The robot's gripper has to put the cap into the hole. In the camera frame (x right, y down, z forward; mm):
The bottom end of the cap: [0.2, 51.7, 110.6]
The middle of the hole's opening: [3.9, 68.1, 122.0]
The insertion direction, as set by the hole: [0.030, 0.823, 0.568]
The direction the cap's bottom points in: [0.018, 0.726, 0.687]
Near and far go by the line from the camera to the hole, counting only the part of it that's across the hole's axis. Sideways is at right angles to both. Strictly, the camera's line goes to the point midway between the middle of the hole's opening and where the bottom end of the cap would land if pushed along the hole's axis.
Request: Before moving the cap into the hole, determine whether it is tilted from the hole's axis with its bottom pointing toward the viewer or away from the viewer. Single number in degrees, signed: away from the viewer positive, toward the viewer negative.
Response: 9
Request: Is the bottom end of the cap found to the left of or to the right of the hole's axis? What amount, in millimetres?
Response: 3 mm left
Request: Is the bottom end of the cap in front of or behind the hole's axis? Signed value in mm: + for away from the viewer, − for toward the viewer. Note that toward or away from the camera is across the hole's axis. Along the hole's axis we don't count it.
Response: 0
